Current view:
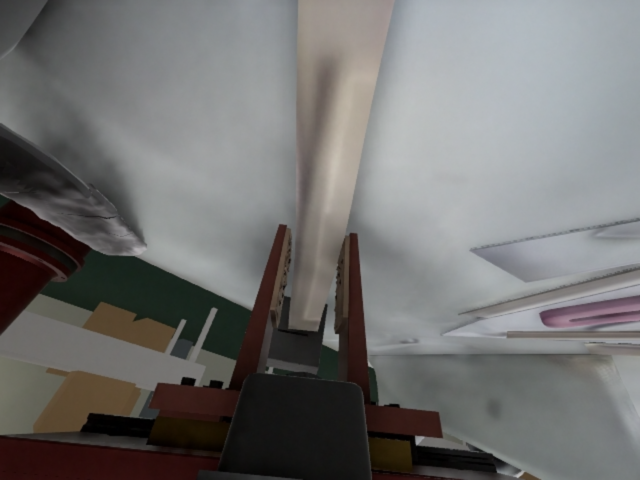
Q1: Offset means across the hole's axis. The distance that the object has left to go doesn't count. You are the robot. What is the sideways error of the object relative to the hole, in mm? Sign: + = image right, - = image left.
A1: +8.5 mm

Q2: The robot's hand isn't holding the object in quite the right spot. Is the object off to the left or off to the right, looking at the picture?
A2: It's off to the right.

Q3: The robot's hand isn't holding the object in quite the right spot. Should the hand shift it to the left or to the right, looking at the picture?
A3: It should shift it to the left.

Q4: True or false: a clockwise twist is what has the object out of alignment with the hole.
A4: False

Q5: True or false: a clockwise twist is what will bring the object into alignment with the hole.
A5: True

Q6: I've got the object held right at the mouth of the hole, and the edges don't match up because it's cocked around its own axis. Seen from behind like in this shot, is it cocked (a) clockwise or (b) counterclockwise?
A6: b

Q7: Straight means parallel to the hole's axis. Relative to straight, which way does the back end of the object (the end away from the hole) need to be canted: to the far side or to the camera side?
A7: Camera side

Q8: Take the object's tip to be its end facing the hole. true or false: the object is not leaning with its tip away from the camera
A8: true

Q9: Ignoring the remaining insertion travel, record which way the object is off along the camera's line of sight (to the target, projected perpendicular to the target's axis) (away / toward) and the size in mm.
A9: Away, 2.7 mm

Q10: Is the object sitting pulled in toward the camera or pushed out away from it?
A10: Pushed out away from the camera, 2.7 mm.
